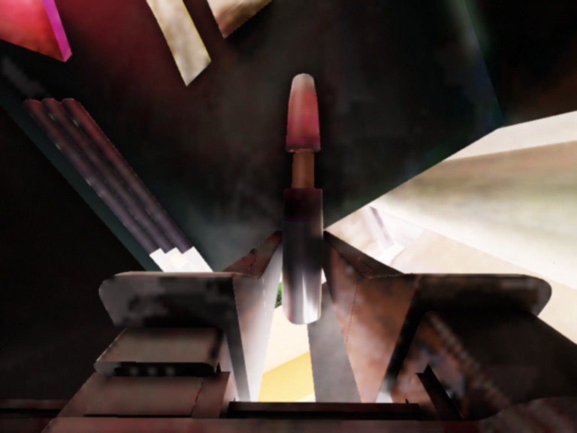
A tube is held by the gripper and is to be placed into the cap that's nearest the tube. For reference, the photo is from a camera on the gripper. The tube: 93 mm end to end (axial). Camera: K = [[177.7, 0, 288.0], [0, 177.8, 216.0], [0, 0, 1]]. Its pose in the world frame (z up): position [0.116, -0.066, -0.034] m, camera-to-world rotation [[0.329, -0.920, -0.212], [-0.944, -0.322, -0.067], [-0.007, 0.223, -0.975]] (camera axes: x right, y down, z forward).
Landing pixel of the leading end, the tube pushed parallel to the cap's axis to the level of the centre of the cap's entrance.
x=303, y=150

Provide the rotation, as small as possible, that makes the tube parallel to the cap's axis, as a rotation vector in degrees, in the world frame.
[3, -8, 1]

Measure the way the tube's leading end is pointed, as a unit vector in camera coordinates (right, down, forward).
[0.01, -1.00, -0.08]

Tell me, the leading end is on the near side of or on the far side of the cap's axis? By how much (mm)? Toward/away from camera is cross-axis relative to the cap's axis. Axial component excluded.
Unclear from this view: somewhere between 11.0 mm to the near side and 6.0 mm to the far side. I'd look again from closer, or from another side.

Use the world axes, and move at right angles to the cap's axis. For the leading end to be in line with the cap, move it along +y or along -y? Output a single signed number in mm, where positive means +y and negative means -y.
0.1

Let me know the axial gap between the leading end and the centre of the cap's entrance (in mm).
1.8 mm

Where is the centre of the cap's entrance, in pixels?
x=302, y=151

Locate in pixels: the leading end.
x=303, y=154

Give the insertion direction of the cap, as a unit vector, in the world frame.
[0.94, 0.34, 0.00]

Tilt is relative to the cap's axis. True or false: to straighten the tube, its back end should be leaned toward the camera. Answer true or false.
false

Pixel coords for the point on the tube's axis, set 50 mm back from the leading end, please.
x=302, y=243

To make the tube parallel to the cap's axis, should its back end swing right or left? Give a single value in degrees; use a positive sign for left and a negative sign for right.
0
